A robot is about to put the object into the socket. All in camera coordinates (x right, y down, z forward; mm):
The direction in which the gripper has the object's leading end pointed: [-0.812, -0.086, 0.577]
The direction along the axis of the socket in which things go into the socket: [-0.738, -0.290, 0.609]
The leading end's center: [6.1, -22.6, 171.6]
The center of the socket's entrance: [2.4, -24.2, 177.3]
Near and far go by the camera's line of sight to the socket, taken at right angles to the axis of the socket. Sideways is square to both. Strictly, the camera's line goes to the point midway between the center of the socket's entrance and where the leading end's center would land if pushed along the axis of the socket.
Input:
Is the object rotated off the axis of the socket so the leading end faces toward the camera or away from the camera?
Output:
Toward

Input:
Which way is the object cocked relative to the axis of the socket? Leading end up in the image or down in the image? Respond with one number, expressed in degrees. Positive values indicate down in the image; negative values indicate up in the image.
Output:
12

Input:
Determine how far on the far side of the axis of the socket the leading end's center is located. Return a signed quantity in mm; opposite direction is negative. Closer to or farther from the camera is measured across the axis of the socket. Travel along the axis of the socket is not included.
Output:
-2.0
